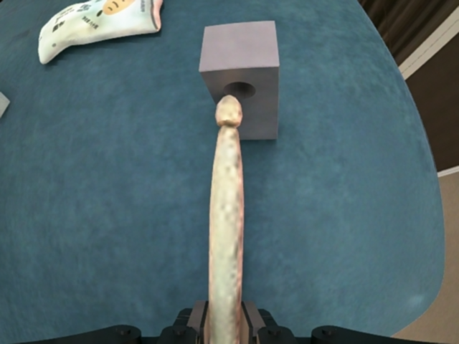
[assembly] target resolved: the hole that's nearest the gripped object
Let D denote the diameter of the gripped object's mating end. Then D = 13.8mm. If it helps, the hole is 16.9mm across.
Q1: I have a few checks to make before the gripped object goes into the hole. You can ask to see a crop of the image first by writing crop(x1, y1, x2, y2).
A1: crop(160, 30, 310, 180)
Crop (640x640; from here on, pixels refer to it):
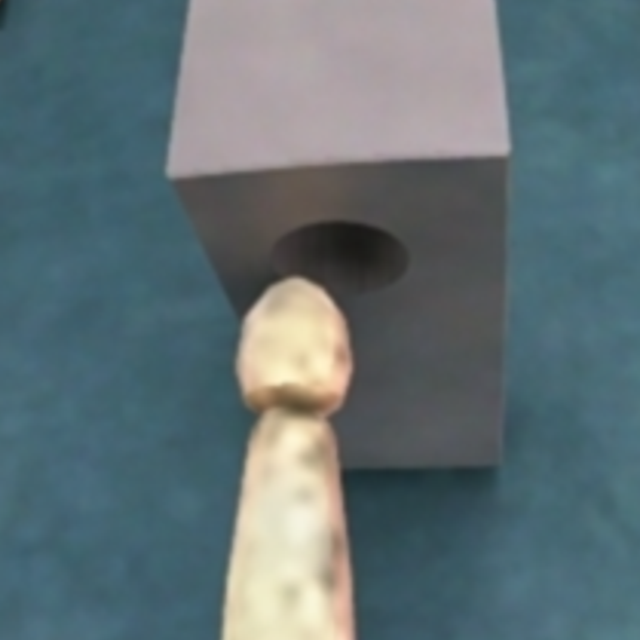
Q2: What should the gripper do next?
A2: Swing the gripped object's tail end 4° toward the viewer, pivoting on its leading end. Move the gripped object 5.2 mm to the right and 3.1 mm toward the viewer. Then push it straight in.
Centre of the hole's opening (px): [339, 260]
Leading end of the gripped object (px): [296, 281]
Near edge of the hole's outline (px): [342, 221]
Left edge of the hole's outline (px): [269, 258]
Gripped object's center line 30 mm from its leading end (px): [290, 516]
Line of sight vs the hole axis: 57°
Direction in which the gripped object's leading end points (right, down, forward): [0.02, -0.99, 0.14]
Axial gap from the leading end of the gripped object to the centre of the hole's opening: 1.4 mm
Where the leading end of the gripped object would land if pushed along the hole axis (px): [296, 272]
